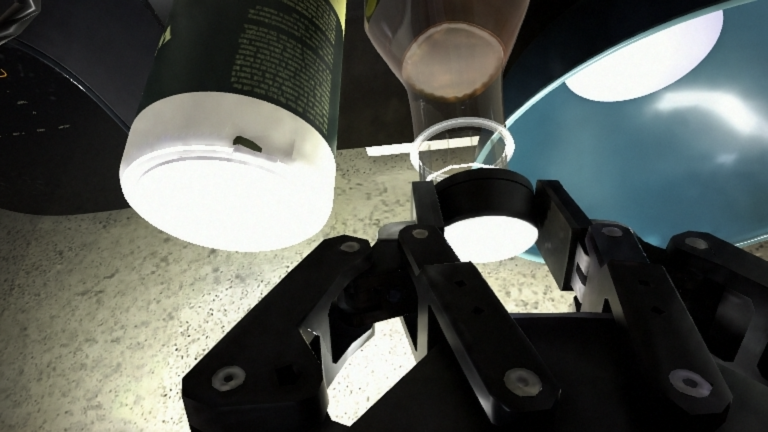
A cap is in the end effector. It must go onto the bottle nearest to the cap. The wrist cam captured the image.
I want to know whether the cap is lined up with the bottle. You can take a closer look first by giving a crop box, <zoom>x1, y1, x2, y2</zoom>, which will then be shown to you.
<zoom>390, 60, 610, 280</zoom>
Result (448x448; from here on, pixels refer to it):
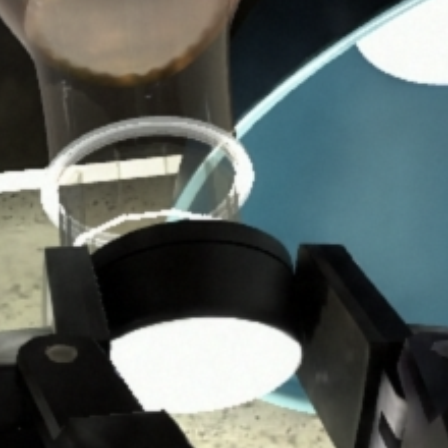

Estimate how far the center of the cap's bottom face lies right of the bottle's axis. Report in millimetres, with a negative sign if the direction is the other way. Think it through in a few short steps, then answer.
Leading end at (180, 280), bottle at (152, 263)
Gap along the axis ≈ 3.0 mm
Pushed straight on, it lands at (178, 265)
Its miss has a component of 25.9 px right
Scale that way ≈ 5.66 px/mm
Offset = 25.9 / 5.66 = 4.6 mm
So: 4.6

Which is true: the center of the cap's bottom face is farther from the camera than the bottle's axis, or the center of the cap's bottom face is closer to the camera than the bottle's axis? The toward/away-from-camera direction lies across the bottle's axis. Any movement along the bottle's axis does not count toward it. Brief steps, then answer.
Leading end at (180, 280), bottle at (152, 263)
Gap along the axis ≈ 3.0 mm
Pushed straight on, it lands at (178, 265)
Its miss has a component of 5.1 px farther from the camera
Scale that way ≈ 2.97 px/mm
Offset = 5.1 / 2.97 = 1.7 mm
So: Farther

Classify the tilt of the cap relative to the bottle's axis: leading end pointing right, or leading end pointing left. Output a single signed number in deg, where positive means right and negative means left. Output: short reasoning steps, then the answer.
Leading end at (180, 280)
10 mm back along its center line: (186, 328)
If it were straight, that would be at (186, 329)
The difference has a component of 0.6 px right
At about 5.89 px/mm, that's 0.6 / 5.89 = 0.1 mm
Its rear end leans asin(0.1 / 10) = 1° that way, so its leading end points left
So: -1

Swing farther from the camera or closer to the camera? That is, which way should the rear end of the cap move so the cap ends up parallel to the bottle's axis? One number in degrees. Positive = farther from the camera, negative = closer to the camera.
1

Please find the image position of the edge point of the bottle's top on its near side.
(145, 210)

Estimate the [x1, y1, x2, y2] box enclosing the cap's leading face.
[73, 216, 291, 333]

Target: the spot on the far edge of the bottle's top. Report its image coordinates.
(158, 308)

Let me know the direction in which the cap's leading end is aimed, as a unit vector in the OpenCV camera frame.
[-0.01, -0.86, 0.51]

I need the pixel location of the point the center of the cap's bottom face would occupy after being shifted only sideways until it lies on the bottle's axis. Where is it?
(154, 278)
